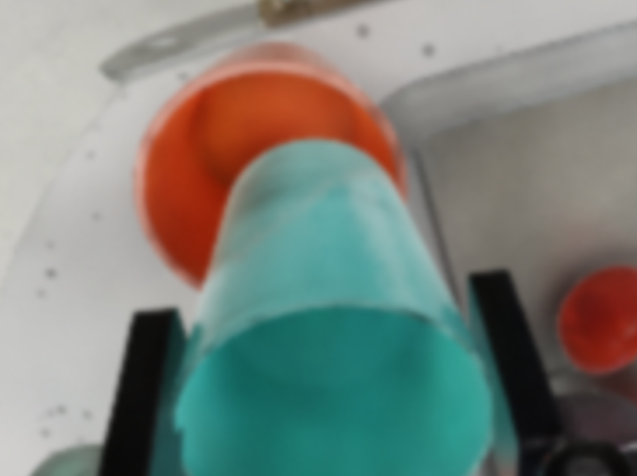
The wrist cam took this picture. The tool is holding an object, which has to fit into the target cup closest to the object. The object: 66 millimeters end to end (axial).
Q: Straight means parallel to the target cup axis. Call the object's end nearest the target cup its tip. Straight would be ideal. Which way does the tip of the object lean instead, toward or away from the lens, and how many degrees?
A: Toward the lens, 2°

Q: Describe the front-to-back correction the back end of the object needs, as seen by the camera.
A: Leaning toward the camera

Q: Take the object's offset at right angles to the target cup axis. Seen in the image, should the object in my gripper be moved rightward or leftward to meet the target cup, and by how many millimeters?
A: Leftward, 9.0 mm

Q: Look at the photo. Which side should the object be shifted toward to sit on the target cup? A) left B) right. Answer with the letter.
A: A

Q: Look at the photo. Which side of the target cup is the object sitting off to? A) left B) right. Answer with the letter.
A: B

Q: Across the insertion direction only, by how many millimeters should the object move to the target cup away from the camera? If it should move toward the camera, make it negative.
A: -4.7 mm
